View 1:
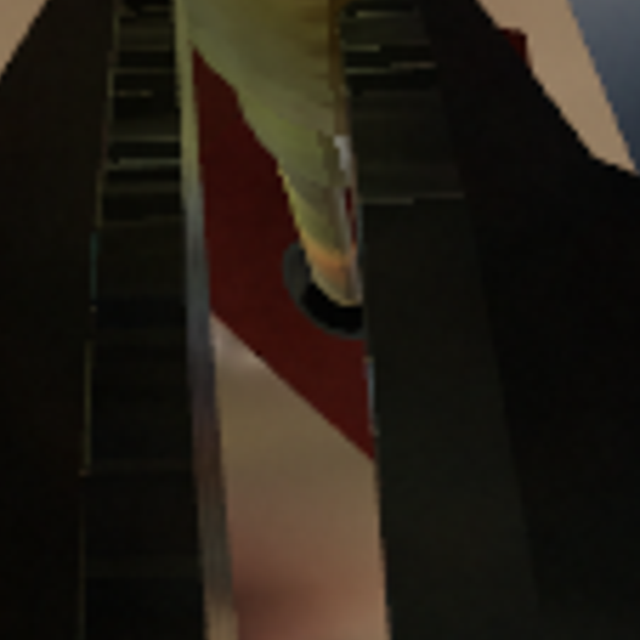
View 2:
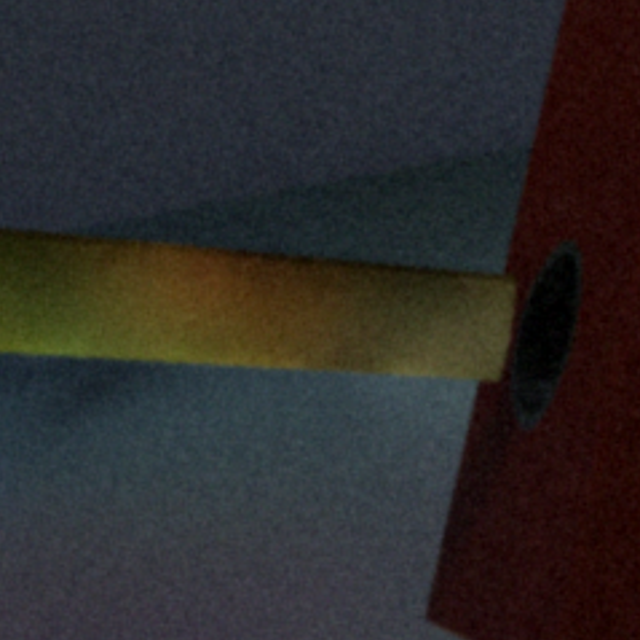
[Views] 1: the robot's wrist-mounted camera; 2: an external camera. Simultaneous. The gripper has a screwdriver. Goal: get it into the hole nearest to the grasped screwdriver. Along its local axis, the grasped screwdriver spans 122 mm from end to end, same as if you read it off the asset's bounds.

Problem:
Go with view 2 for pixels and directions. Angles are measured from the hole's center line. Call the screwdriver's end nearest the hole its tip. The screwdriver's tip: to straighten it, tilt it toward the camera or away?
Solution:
Away, by 3°.

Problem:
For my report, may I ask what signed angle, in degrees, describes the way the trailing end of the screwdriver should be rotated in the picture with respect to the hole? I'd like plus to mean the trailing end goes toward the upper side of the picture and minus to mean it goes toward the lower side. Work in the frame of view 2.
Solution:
+5°
